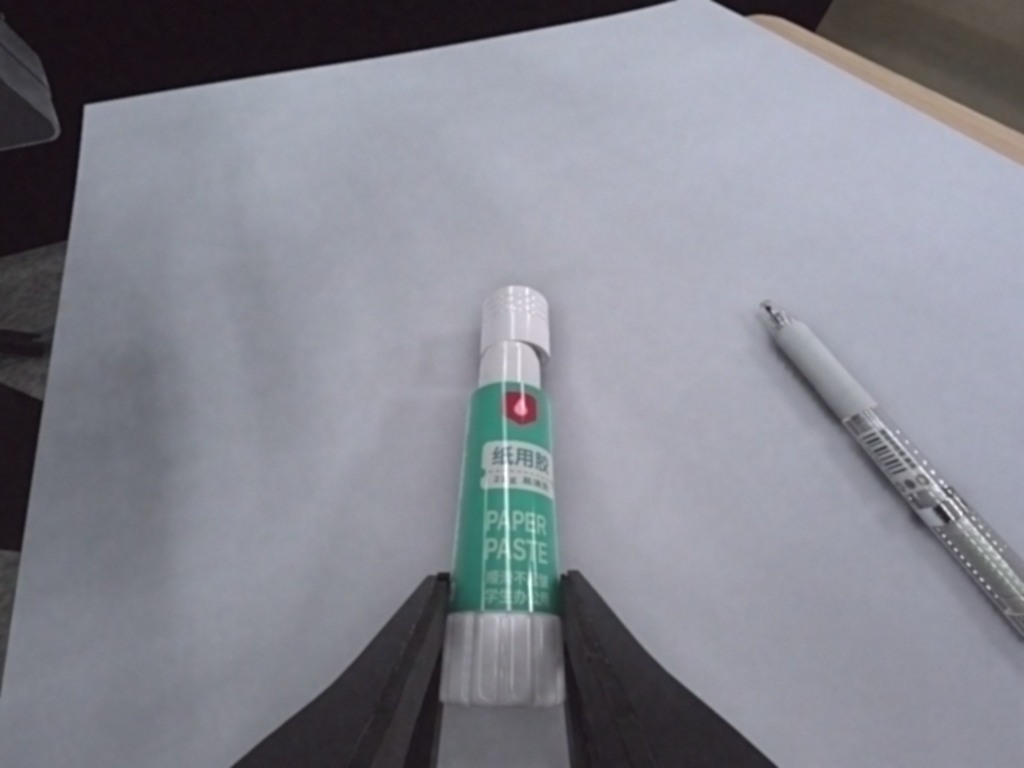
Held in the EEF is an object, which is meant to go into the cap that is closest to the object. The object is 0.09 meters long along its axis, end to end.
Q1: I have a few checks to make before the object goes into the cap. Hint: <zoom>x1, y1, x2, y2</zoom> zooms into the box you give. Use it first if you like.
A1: <zoom>370, 240, 710, 580</zoom>
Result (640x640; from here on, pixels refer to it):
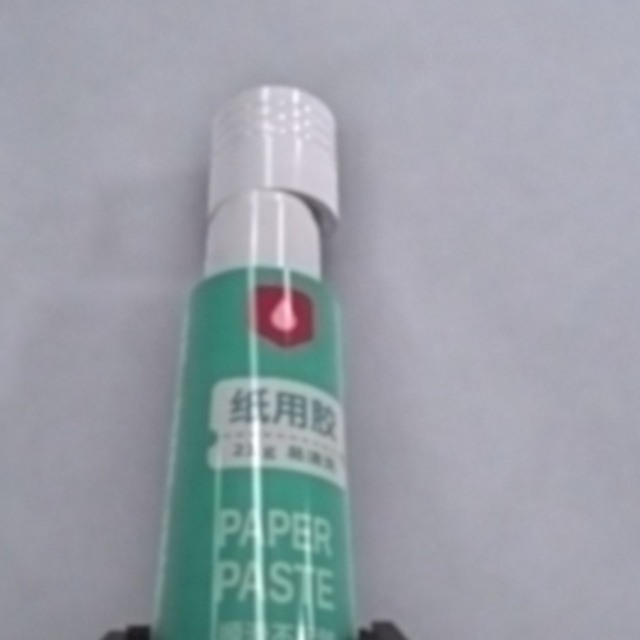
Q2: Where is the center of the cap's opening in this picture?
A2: [272, 227]
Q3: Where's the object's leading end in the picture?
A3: [263, 222]
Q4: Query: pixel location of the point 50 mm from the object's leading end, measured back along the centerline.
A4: [257, 497]
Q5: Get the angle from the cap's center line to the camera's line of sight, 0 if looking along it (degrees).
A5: 57 degrees
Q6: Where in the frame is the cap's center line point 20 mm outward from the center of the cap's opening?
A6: [271, 320]
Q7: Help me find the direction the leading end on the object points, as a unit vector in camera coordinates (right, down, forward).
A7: [0.02, -0.80, 0.60]
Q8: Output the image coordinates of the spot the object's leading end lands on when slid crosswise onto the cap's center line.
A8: [272, 248]
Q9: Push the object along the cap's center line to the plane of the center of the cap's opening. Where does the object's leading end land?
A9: [264, 199]
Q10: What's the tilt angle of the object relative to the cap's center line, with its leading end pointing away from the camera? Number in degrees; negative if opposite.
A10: +7
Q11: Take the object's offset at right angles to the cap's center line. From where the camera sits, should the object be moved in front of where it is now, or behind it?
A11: behind
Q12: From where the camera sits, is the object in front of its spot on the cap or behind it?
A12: in front
